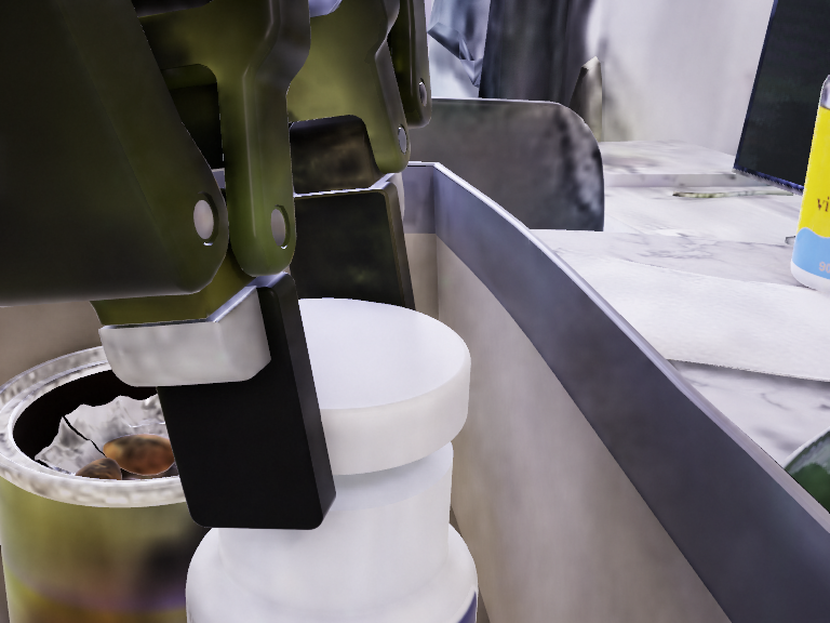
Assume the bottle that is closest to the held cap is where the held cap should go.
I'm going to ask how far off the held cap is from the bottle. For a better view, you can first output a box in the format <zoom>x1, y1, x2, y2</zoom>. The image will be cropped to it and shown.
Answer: <zoom>100, 220, 490, 610</zoom>
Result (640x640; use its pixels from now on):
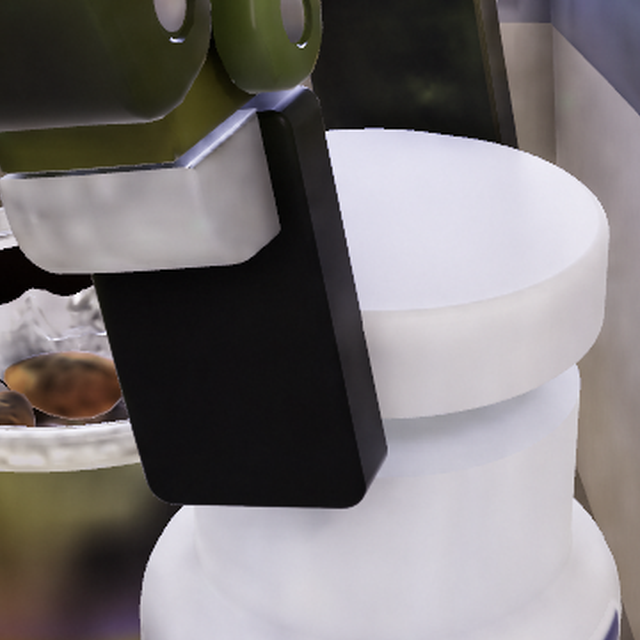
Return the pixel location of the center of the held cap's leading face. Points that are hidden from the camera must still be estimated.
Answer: (379, 300)
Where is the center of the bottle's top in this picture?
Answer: (386, 368)
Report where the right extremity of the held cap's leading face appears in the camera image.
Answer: (602, 301)
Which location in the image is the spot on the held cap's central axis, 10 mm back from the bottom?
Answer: (380, 213)
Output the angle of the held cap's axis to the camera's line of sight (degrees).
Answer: 63
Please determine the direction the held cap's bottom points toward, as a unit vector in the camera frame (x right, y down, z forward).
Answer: [-0.04, 0.93, 0.37]
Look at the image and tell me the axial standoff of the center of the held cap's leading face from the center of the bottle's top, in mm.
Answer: 7.3
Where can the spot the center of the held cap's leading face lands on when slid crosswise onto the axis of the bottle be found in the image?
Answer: (386, 306)
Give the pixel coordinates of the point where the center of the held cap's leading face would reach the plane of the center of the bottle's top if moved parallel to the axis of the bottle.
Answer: (378, 362)
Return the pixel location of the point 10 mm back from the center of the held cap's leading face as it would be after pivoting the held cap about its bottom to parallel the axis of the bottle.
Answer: (380, 212)
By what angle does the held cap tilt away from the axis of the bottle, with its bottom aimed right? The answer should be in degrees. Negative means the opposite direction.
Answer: 0
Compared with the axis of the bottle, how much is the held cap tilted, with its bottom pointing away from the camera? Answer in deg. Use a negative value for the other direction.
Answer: +1
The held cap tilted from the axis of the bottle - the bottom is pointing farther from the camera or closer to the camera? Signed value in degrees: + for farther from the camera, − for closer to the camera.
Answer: +1
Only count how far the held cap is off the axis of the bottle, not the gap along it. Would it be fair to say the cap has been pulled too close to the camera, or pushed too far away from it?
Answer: pushed
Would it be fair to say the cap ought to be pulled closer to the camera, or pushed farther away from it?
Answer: pulled
